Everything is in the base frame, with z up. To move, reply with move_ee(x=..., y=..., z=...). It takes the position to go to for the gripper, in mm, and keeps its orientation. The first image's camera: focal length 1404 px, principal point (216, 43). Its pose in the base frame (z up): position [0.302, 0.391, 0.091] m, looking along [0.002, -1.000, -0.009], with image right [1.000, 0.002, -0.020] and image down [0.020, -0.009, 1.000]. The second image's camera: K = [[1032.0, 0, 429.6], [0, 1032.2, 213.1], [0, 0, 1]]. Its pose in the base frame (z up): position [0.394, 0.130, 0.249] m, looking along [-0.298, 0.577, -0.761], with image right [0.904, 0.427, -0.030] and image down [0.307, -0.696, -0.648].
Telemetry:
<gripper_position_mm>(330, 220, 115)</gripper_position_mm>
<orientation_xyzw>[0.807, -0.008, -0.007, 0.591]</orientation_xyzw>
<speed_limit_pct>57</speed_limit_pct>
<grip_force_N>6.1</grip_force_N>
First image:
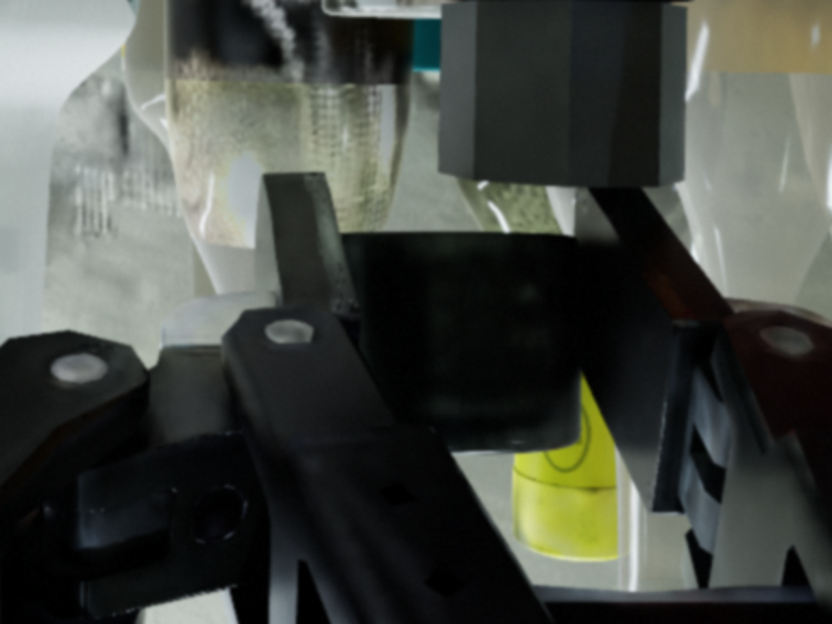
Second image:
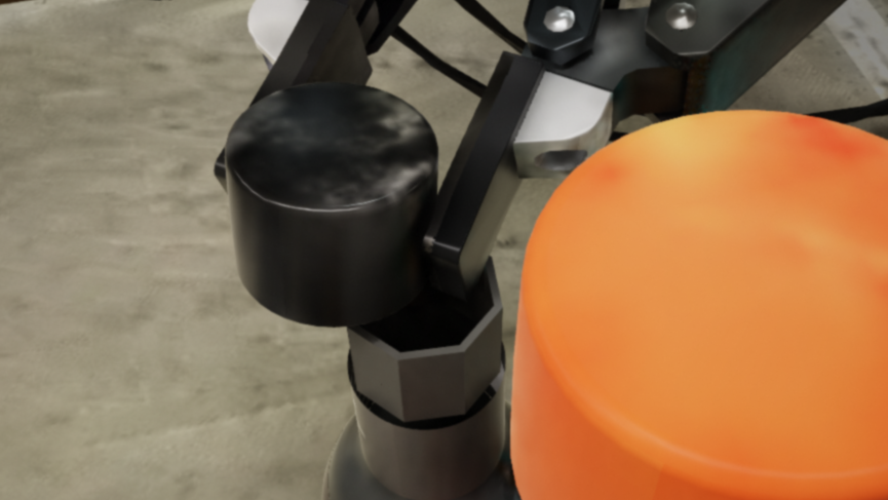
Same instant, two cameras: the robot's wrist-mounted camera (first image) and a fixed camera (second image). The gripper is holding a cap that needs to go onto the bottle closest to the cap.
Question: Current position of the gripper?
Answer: (330, 220, 115)
